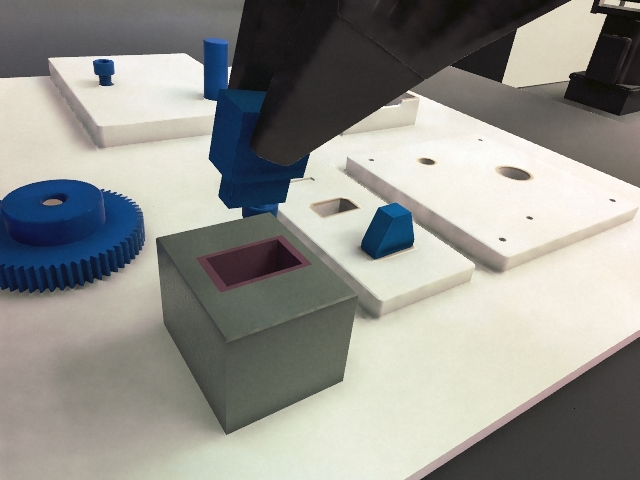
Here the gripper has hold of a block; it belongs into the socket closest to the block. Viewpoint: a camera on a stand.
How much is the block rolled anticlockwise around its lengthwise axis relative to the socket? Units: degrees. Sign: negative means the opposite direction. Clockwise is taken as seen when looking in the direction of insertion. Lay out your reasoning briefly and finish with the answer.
Across its lower end, its midline runs from (221, 200) to (277, 194)
Matched to the socket, that would run from (220, 199) to (278, 195)
So it's rolled about 2° anticlockwise
Answer: 2
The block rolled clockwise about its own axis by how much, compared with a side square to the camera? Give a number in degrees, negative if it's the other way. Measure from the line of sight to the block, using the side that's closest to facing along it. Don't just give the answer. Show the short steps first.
Across its lower end, its midline runs from (221, 200) to (277, 194)
Square to the camera, that would run from (218, 189) to (282, 204)
So it's rolled about 35° anticlockwise
Answer: -35
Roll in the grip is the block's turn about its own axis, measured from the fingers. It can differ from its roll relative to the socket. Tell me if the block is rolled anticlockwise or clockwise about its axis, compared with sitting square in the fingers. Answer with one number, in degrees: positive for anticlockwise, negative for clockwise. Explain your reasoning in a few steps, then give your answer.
Across its lower end, its midline runs from (221, 200) to (277, 194)
Square in the fingers, that would run from (219, 199) to (279, 196)
So it's rolled about 5° anticlockwise
Answer: 5
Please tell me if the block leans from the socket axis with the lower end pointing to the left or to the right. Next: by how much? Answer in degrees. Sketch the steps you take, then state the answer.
Lower end at (250, 197)
10 mm back along its center line: (258, 162)
If it were straight, that would be at (251, 161)
The difference has a component of 7.0 px to the right
At about 4.13 px/mm, that's 7.0 / 4.13 = 1.7 mm
Its rear end leans asin(1.7 / 10) = 10° that way, so its lower end points to the left
Answer: left, 10 degrees
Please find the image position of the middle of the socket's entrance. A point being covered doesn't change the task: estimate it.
(254, 261)
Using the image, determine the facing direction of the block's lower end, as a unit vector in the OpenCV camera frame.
[-0.27, 0.80, 0.54]
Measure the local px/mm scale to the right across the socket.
3.6
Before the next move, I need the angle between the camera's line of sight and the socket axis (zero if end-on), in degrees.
55 degrees
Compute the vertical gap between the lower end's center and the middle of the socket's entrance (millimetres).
20.6 mm
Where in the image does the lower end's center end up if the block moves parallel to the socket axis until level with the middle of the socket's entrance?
(248, 263)
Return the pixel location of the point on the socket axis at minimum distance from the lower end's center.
(256, 195)
